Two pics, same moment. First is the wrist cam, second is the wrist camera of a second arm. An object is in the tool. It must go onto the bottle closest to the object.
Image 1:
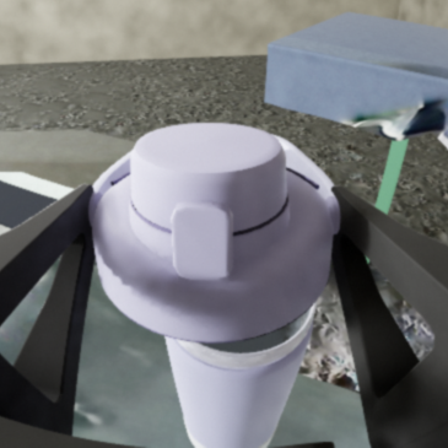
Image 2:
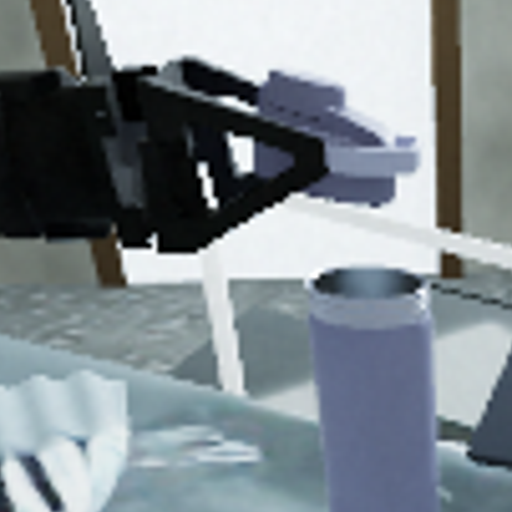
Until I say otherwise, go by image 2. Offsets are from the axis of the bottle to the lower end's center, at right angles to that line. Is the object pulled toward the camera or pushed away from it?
pushed

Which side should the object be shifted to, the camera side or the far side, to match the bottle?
The camera side, 12.4 mm.

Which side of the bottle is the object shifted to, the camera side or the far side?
The far side, 12.4 mm.

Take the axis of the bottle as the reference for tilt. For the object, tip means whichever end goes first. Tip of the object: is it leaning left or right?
Left.

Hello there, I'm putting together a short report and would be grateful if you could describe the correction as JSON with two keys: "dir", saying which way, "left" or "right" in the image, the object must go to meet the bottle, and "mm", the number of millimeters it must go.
{"dir": "right", "mm": 17.6}

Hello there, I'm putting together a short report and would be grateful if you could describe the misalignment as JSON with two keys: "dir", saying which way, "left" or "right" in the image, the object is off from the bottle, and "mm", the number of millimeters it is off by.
{"dir": "left", "mm": 17.6}

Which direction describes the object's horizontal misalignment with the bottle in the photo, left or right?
Left
